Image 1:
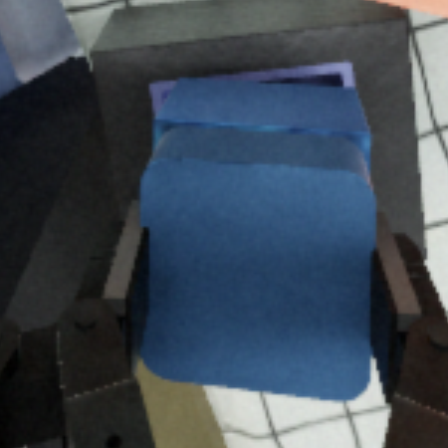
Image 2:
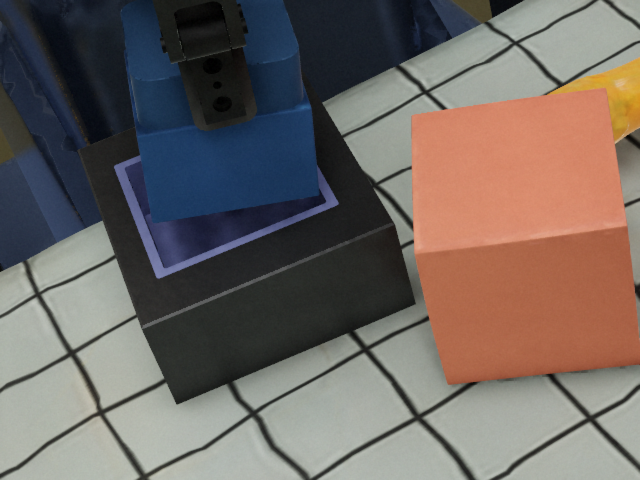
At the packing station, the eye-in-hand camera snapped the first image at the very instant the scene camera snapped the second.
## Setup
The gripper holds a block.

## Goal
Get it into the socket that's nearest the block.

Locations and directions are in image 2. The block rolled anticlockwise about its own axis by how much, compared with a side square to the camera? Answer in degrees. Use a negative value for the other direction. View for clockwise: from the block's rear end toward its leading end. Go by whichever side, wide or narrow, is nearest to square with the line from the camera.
3.0

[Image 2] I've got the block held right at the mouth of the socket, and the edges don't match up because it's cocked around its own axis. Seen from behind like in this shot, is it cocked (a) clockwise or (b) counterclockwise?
a

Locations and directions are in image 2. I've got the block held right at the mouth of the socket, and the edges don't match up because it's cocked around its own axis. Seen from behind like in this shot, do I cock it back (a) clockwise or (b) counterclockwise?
b

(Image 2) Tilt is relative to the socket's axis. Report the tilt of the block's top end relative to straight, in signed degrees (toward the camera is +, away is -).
-4.2°

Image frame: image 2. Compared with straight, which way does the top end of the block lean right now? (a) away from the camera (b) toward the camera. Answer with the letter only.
a
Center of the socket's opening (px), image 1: (261, 163)
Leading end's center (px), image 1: (263, 169)
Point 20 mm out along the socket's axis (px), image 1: (263, 200)
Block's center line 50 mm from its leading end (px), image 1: (255, 259)
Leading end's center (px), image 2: (225, 163)
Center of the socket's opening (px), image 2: (221, 184)
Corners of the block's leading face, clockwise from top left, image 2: (138, 132), (292, 107), (320, 196), (152, 224)
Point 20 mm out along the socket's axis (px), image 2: (207, 145)
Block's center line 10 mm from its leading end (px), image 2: (222, 141)
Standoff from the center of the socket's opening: 9.6 mm
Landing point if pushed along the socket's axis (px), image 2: (232, 181)
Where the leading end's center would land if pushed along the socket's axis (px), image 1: (262, 152)
